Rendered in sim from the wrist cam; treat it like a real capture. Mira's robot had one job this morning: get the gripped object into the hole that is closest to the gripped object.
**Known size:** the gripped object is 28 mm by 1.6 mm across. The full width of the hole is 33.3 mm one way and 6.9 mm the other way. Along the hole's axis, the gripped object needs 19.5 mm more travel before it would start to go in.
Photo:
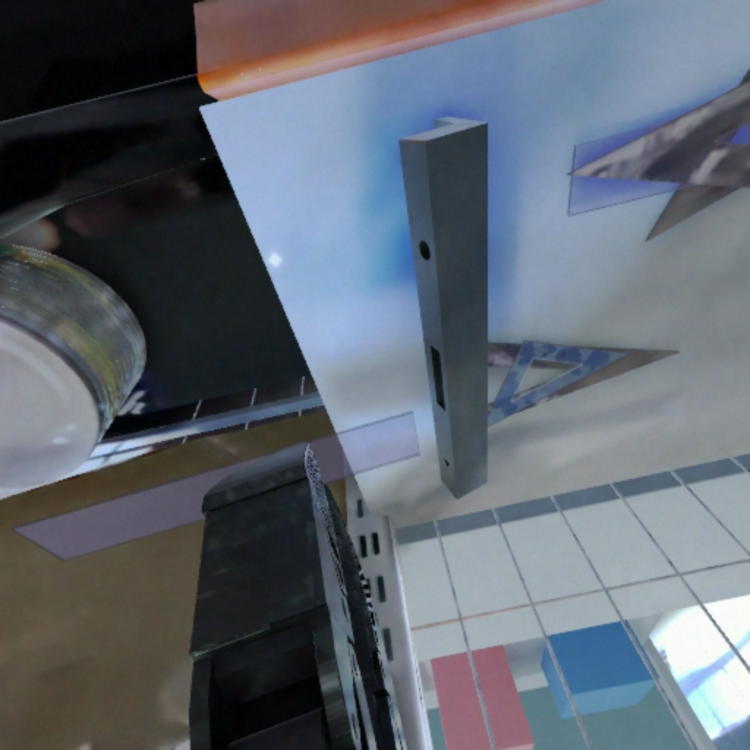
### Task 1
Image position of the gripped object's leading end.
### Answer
(416, 434)

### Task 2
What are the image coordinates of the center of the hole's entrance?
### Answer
(438, 379)

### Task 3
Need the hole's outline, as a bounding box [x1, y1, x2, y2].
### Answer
[430, 345, 445, 410]

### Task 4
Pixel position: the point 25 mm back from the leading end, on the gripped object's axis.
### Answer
(360, 450)

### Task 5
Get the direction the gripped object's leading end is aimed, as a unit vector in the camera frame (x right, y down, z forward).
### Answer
[0.96, -0.27, 0.05]

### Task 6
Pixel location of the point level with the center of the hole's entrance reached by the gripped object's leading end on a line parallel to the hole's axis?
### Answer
(454, 414)

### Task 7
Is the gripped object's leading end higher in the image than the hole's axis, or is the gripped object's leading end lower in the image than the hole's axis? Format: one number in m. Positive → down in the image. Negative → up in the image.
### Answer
0.0168

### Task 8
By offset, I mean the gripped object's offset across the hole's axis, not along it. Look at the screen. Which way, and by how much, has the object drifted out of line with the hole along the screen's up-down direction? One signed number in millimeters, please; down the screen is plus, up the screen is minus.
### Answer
+16.8 mm

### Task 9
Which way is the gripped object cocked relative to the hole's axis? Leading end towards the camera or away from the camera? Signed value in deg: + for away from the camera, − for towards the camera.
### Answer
-10

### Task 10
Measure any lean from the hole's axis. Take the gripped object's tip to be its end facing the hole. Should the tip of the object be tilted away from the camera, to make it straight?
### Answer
Yes

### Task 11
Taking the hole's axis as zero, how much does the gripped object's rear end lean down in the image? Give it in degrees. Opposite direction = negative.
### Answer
-10

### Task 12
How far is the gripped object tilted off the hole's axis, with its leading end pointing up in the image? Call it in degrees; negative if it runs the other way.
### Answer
-10

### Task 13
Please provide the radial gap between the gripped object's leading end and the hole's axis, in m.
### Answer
0.0170
